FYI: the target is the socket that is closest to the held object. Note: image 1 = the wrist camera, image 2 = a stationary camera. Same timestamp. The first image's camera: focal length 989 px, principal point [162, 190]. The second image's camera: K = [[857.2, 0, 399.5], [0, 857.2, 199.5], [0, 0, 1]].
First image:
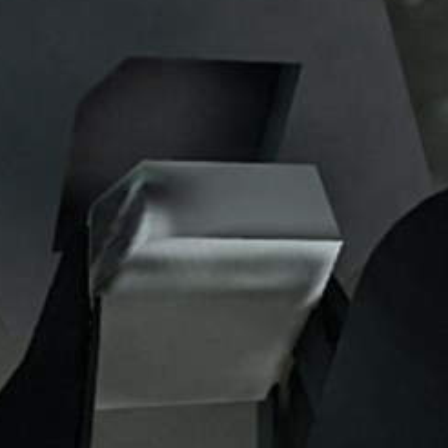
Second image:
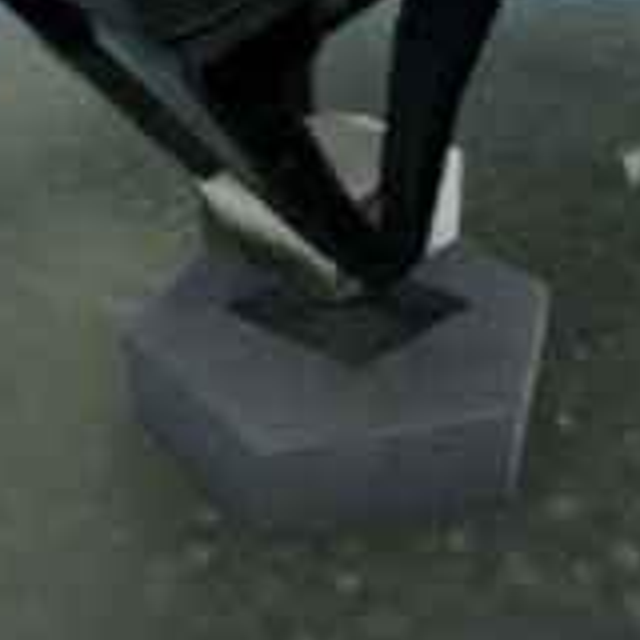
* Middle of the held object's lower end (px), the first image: [183, 258]
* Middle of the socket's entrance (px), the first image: [171, 162]
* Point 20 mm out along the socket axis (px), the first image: [177, 222]
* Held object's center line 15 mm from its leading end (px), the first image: [191, 318]
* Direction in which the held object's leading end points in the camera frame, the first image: [-0.06, -0.53, 0.84]
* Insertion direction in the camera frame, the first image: [-0.04, -0.49, 0.87]
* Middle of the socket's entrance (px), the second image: [348, 305]
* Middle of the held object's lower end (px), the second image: [332, 242]
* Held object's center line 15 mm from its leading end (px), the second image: [330, 177]
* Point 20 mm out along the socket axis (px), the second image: [349, 226]
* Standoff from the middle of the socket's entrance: 19.5 mm
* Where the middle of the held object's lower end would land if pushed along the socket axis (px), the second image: [332, 321]
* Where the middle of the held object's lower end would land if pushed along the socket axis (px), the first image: [177, 197]
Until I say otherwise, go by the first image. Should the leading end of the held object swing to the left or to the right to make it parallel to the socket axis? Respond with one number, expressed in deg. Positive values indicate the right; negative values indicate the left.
0.6
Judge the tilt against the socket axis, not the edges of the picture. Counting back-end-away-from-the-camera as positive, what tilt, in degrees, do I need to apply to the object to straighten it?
-2.9 degrees
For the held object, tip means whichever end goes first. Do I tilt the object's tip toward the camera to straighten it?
No.
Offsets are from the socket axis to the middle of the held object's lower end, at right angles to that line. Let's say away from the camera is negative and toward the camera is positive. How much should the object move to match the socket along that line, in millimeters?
+7.0 mm
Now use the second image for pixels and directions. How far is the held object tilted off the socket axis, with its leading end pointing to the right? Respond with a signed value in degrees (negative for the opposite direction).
1.1
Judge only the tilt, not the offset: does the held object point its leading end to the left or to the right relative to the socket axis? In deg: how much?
1.1 deg right
